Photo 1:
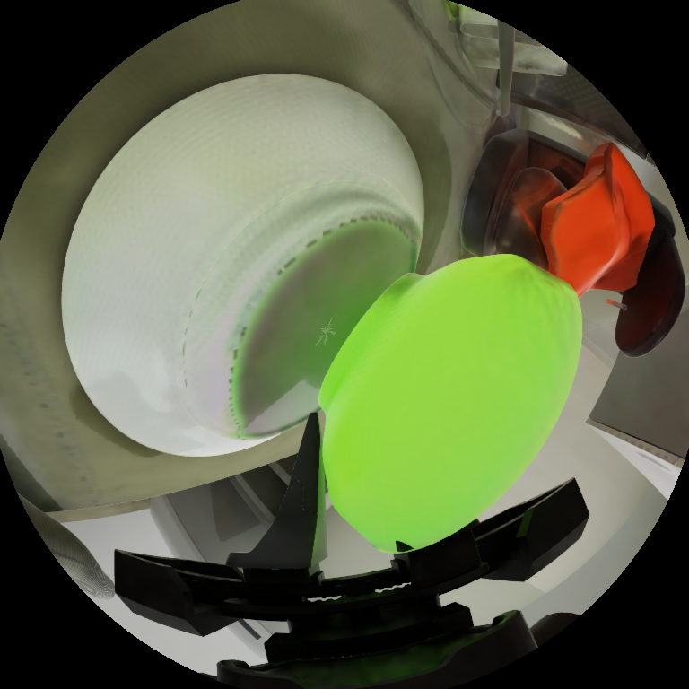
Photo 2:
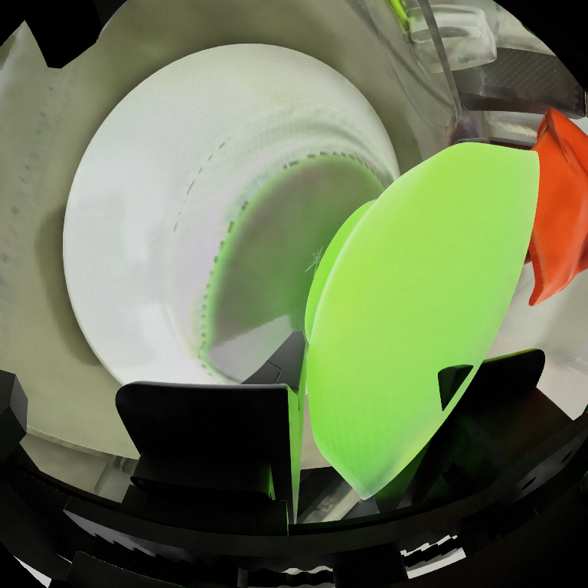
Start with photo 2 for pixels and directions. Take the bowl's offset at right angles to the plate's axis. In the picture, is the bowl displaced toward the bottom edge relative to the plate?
Yes
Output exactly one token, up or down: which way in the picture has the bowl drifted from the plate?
down
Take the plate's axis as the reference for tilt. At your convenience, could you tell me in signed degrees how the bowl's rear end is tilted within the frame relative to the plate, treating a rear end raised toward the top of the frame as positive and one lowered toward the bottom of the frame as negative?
-5°
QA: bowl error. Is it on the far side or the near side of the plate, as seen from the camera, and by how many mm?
Far side, 20 mm
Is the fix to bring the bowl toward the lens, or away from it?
Toward the lens, 20 mm.
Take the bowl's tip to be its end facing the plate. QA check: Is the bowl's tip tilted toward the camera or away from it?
The tip is tilted 10° toward the camera.
